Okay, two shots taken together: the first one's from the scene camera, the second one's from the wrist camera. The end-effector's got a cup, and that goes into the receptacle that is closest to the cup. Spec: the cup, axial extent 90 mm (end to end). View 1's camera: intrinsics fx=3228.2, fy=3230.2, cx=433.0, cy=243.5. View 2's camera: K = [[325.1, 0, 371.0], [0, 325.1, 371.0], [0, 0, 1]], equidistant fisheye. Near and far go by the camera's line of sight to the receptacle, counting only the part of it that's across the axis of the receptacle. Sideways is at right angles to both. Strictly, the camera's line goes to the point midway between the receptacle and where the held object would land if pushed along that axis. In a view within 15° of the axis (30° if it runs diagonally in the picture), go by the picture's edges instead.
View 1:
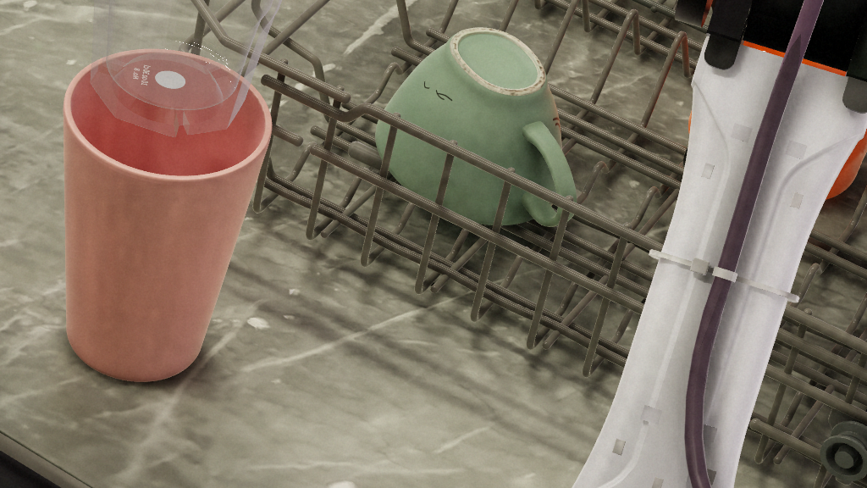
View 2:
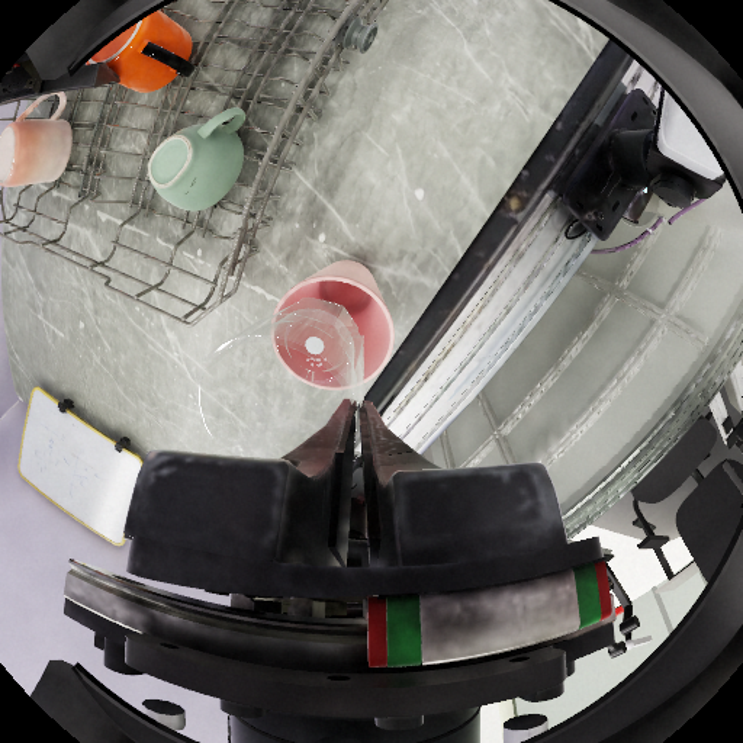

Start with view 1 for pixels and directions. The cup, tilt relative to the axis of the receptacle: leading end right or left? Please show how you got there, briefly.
Leading end at [167, 91]
30 mm back along its center line: [179, 33]
If it were straight, that would be at [176, 35]
The difference has a component of 2.7 px right
At about 2.41 px/mm, that's 2.7 / 2.41 = 1.1 mm
Its rear end leans asin(1.1 / 30) = 2° that way, so its leading end points left
=> Left
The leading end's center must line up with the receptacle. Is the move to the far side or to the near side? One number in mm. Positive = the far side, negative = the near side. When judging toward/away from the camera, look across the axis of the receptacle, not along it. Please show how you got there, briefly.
View 1: leading end at [167, 91], receptacle at [168, 112]
View 2: leading end at [316, 342], receptacle at [331, 337]
Let g be the gap along the axis, d the offset away from view 1's camera, and s the offset to the right in view 1
s ≈ -1.6 mm
In view 1 it looks 8.5 mm out along the axis: 0.79 g + 0.62 d = 8.5
In view 2 it looks -8.7 mm across the axis (right is positive): -0.94 d - 0.33 s = -8.7
Solving: g = 3.1 mm, d = 9.8 mm
=> -9.8
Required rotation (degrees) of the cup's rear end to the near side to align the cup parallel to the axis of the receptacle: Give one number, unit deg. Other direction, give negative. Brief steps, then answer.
Leading end at [167, 91]
30 mm back along its center line: [179, 33]
If it were straight, that would be at [176, 35]
The difference has a component of 2.8 px to the far side
At about 1.44 px/mm, that's 2.8 / 1.44 = 1.9 mm
Its rear end leans asin(1.9 / 30) = 4° that way, so its leading end points to the near side
=> 4
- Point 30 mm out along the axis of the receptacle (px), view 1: [177, 56]
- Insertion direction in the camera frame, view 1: [-0.17, 0.75, 0.64]
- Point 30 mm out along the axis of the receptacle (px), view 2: [324, 358]
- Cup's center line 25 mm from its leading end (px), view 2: [307, 357]
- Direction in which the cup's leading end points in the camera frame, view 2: [0.08, -0.47, 0.88]
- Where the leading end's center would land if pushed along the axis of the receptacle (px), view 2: [317, 340]
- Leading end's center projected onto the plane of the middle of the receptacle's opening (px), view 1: [167, 97]
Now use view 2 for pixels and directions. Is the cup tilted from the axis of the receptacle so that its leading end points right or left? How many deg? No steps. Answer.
Right, 4°
